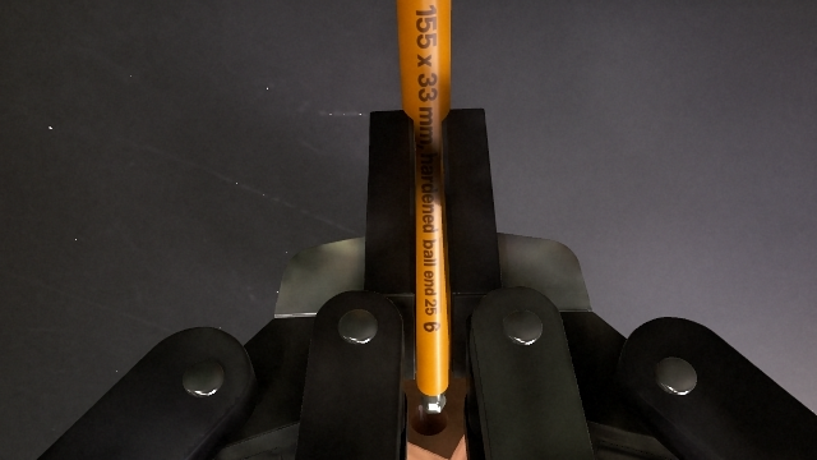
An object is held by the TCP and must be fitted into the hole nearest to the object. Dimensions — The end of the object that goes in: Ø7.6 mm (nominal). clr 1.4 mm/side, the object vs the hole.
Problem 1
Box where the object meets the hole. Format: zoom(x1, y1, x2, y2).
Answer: zoom(320, 290, 490, 460)
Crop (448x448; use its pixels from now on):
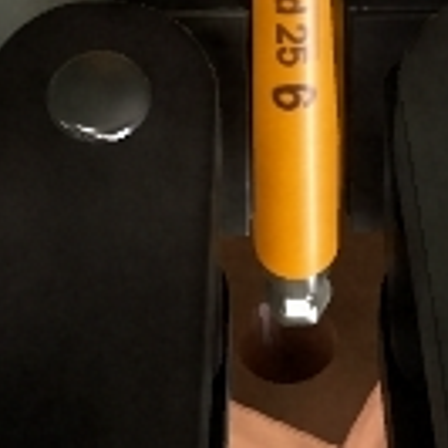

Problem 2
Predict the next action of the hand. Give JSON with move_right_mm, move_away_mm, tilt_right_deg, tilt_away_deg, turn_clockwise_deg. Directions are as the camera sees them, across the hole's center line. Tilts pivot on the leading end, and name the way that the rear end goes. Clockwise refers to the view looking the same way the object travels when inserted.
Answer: {"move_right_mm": -1.3, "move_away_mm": 7.7, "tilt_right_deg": -1, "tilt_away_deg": 8, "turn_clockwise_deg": 0}
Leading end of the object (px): (297, 302)
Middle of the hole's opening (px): (286, 340)
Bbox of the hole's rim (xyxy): [235, 298, 337, 383]
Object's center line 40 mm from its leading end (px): (293, 72)
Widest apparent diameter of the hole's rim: 102 px
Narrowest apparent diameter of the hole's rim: 85 px
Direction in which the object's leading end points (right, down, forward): [0.03, 0.63, 0.78]
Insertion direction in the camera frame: [0.04, 0.74, 0.68]
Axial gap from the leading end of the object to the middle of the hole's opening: 17 mm
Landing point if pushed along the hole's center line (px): (301, 404)
